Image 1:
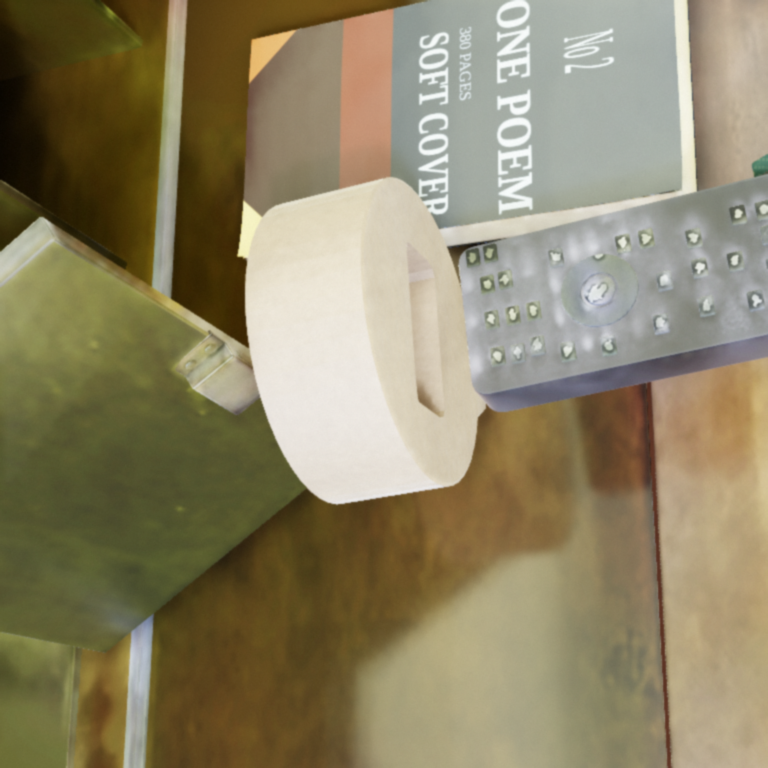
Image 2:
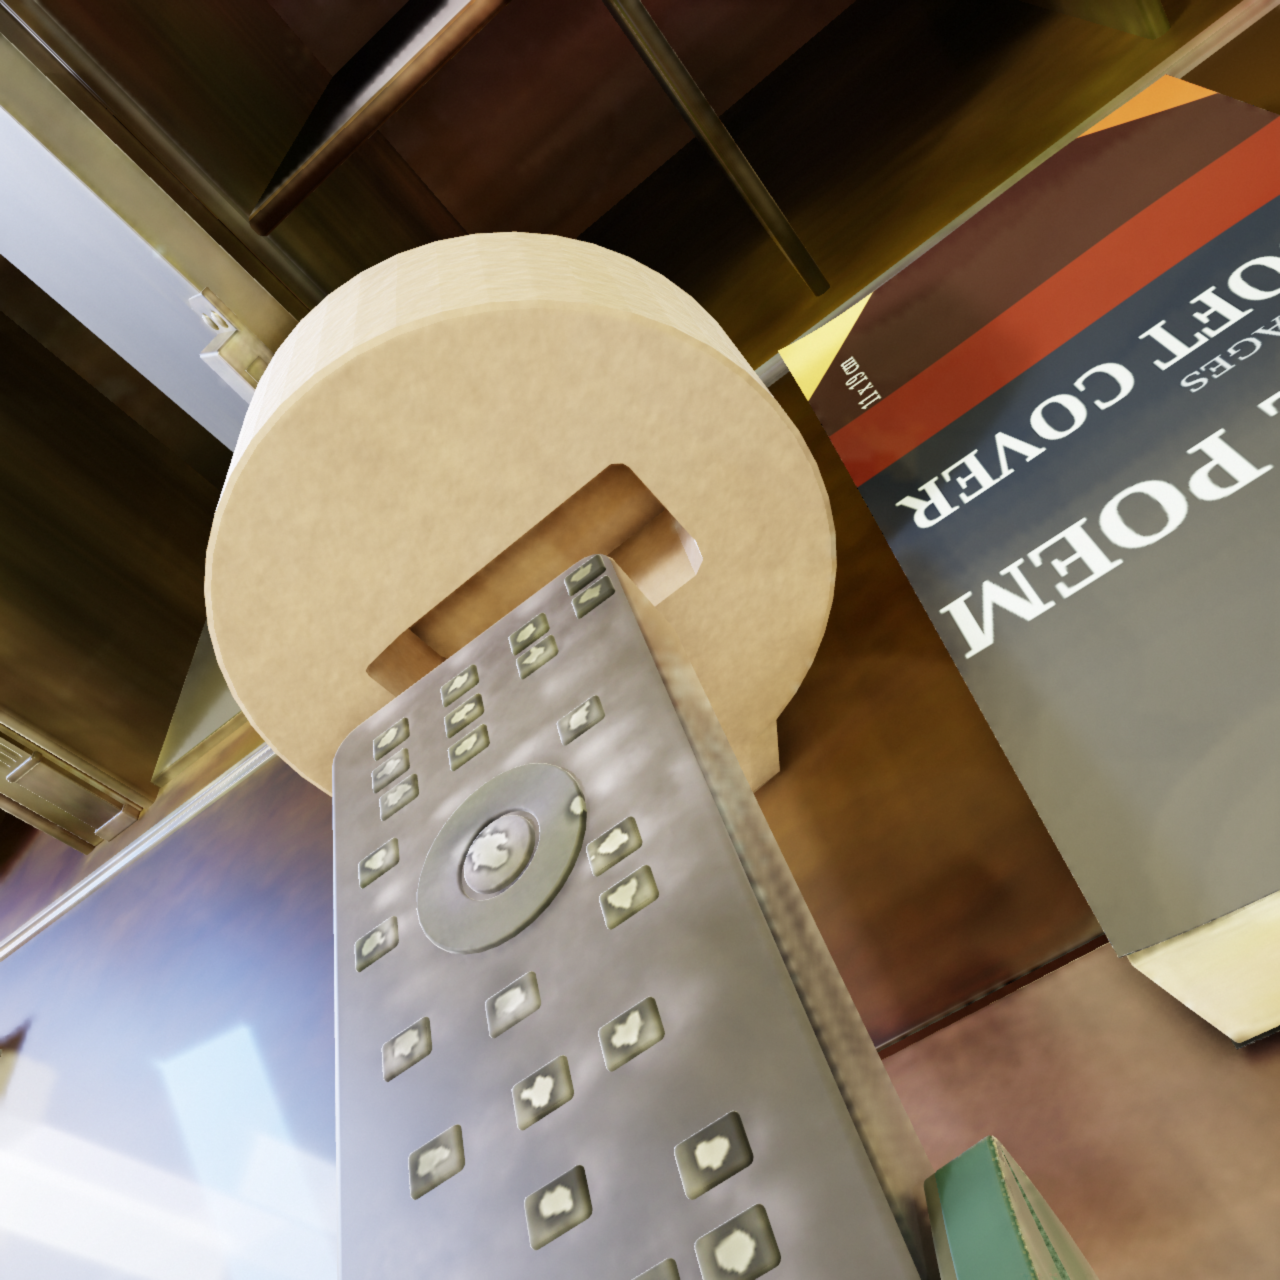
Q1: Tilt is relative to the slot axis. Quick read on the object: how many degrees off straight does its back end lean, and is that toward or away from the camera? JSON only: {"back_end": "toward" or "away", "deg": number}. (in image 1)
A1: {"back_end": "away", "deg": 3}

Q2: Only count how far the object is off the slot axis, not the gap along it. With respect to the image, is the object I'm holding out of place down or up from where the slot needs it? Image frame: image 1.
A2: down

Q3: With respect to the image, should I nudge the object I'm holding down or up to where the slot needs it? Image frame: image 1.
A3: up

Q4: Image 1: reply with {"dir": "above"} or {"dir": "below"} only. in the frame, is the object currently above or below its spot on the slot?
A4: {"dir": "below"}

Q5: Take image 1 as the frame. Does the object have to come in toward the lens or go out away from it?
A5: out

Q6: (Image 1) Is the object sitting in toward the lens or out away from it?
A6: in
